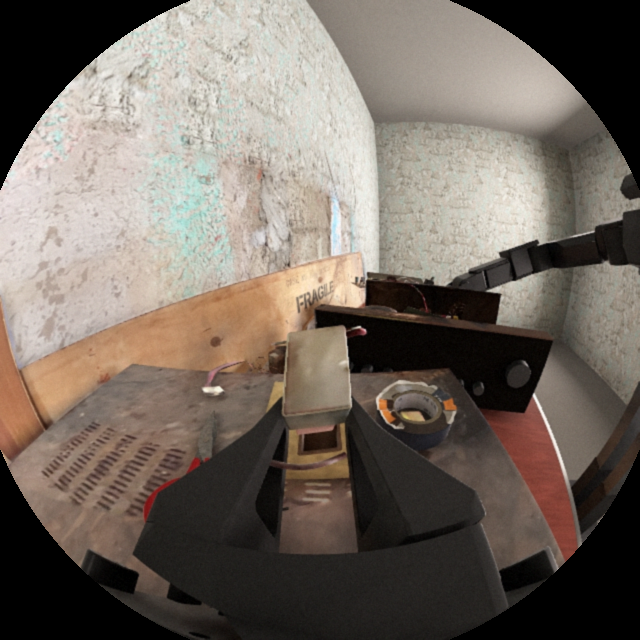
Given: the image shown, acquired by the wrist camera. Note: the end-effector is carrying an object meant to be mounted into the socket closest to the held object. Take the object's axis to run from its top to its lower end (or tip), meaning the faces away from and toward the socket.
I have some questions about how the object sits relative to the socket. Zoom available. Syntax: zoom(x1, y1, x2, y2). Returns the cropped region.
zoom(210, 290, 440, 520)
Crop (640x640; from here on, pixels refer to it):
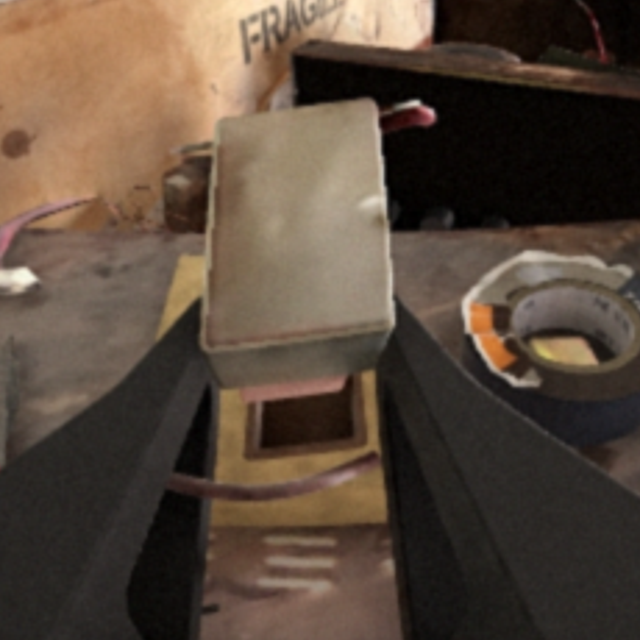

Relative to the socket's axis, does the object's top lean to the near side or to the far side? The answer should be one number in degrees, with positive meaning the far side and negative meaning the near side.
-34

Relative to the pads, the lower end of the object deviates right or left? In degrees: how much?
0°

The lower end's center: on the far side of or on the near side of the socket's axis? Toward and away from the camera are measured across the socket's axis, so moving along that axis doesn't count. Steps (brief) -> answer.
Lower end at [292, 318], socket at [305, 387]
Gap along the axis ≈ 24.6 mm
Pushed straight in, it lands at [296, 396]
Its miss has a component of 9.3 px to the near side
Scale that way ≈ 2.89 px/mm
Offset = 9.3 / 2.89 = 3.2 mm
So: Near side

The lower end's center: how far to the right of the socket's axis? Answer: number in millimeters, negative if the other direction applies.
-2.3

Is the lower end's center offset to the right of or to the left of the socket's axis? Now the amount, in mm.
Left, 2.3 mm

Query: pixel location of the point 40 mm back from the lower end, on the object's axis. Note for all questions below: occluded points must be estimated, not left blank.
[286, 243]

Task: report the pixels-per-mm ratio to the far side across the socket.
2.8
